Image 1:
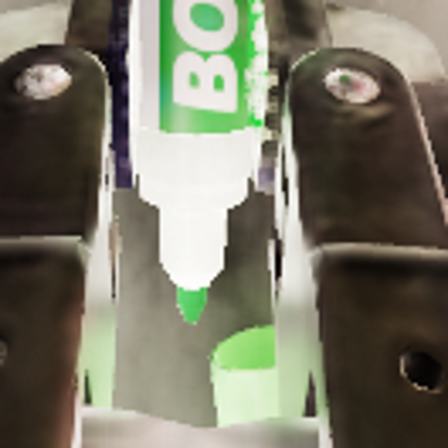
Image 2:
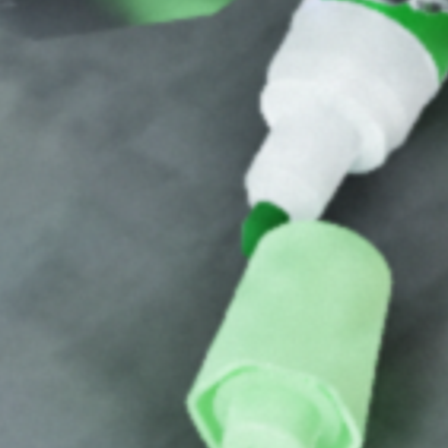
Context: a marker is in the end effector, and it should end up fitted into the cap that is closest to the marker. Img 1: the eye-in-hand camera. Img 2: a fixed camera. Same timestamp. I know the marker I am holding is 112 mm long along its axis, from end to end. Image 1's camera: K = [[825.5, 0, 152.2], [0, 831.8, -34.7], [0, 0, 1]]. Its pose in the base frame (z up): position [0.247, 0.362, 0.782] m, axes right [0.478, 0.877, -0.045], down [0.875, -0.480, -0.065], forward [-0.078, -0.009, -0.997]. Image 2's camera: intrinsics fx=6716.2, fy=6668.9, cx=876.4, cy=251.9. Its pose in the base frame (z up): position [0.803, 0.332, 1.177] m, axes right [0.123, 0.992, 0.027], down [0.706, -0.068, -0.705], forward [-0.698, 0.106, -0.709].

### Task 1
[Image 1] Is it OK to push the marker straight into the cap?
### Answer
Not yet. Swing the marker's rear end 12° left and 9° farther from the camera, pivoting on its leading end. Shift the marker 9 mm right and 4 mm closer to the camera. Then slide it straight in.

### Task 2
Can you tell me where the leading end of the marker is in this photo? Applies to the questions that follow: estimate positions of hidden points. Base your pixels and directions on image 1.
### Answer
(191, 320)

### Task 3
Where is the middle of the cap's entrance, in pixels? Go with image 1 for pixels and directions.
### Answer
(262, 346)

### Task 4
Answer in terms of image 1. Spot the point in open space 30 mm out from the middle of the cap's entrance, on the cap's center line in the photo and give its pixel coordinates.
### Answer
(216, 136)

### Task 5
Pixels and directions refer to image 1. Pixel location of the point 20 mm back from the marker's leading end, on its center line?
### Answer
(192, 186)

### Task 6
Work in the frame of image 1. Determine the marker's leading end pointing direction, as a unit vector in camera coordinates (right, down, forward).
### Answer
[0.00, 1.00, 0.08]

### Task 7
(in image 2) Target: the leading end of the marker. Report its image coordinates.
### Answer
(248, 254)

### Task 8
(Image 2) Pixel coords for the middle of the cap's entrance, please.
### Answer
(322, 270)

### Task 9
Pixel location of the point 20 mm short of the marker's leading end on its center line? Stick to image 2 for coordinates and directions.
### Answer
(326, 120)

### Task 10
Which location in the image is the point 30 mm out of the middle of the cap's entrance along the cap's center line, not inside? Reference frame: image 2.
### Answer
(382, 82)

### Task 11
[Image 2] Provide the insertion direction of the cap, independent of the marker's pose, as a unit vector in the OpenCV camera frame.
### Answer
[-0.16, 0.70, -0.70]

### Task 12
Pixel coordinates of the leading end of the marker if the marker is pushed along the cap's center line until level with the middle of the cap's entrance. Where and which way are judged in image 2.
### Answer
(239, 281)

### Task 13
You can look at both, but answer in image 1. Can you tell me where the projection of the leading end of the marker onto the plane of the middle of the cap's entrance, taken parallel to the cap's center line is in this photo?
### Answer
(198, 350)

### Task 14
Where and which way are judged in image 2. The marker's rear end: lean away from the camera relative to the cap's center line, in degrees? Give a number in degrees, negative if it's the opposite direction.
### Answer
-11

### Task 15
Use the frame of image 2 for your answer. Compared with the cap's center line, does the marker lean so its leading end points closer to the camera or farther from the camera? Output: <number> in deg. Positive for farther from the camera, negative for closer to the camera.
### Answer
+11
